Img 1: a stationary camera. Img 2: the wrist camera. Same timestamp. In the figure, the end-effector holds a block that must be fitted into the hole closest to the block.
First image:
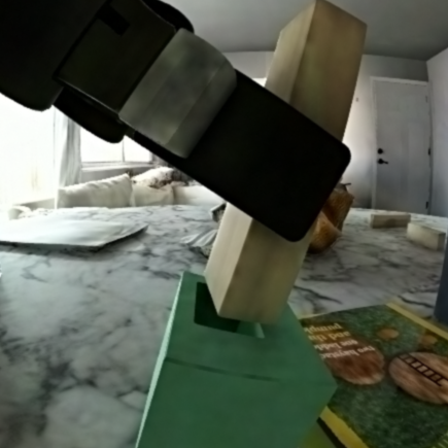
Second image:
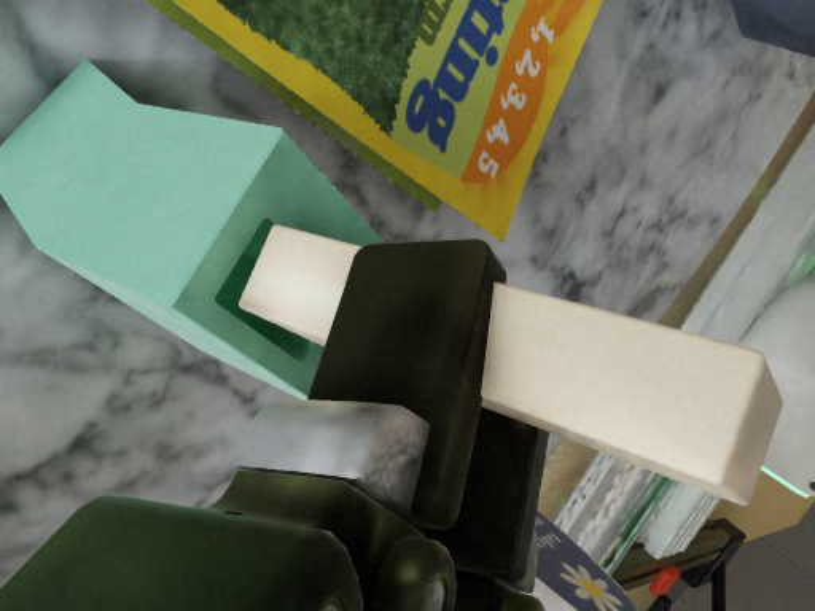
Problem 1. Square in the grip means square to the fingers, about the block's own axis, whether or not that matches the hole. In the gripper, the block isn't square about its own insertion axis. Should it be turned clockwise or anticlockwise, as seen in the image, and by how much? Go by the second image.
clockwise, 11°
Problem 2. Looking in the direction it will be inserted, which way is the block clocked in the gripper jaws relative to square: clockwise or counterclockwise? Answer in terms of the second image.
Counterclockwise
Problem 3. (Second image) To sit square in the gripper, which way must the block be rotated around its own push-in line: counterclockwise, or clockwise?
It must be rotated clockwise, by 11 degrees.
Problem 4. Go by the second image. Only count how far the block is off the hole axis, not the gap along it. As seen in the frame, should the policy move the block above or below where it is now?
Below
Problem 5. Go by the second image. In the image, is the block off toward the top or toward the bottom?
Top
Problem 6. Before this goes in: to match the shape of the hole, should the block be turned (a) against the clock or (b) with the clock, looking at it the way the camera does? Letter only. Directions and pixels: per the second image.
b
